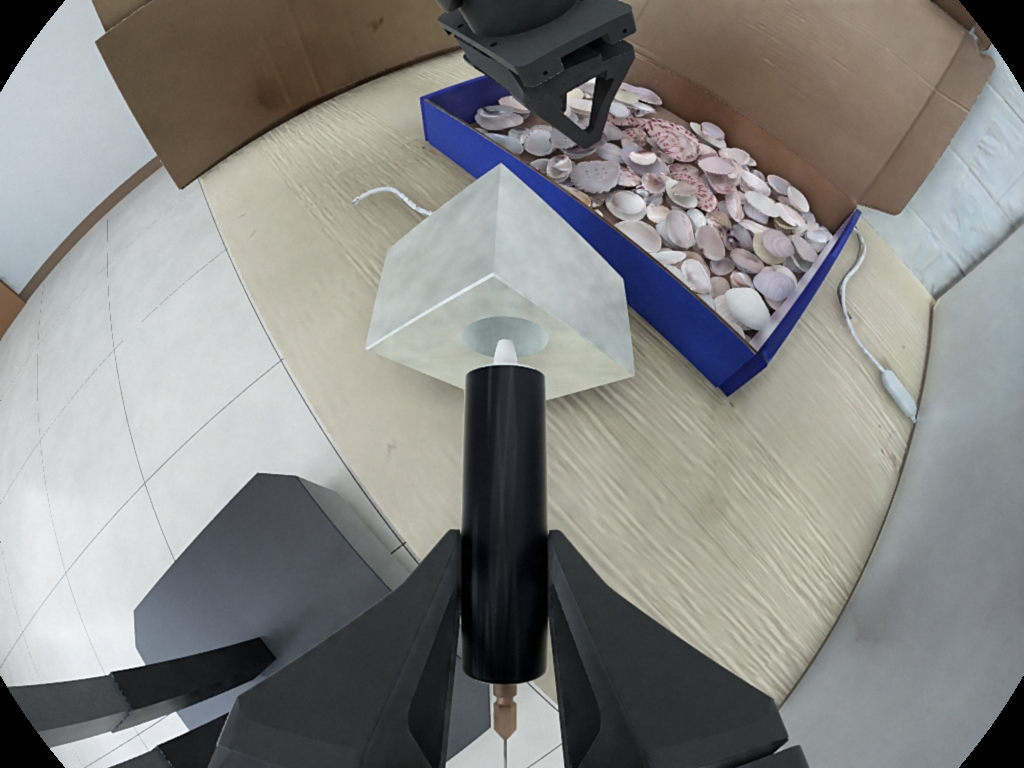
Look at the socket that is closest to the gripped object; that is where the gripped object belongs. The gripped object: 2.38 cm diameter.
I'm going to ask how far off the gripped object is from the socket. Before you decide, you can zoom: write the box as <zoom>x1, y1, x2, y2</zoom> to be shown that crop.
<zoom>310, 260, 700, 650</zoom>
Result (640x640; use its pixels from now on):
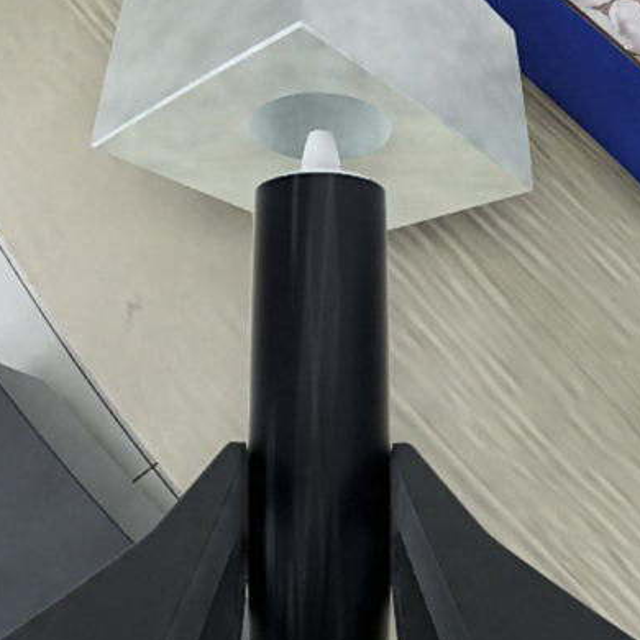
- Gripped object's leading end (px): (320, 135)
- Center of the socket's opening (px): (320, 130)
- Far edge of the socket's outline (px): (319, 161)
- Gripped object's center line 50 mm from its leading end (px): (319, 410)
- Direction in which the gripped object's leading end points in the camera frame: [0.00, -0.95, 0.32]
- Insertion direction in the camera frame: [0.02, -0.92, 0.39]
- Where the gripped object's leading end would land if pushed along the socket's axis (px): (320, 129)
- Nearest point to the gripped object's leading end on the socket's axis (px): (320, 135)
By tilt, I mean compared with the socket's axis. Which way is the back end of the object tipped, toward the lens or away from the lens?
Away from the lens
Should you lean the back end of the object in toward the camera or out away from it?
toward
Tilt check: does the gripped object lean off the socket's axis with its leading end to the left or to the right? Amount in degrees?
Left, 1.6 deg
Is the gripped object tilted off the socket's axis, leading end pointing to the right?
No
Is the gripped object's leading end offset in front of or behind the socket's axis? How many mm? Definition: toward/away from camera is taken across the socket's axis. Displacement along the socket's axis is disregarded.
In front, 0.2 mm
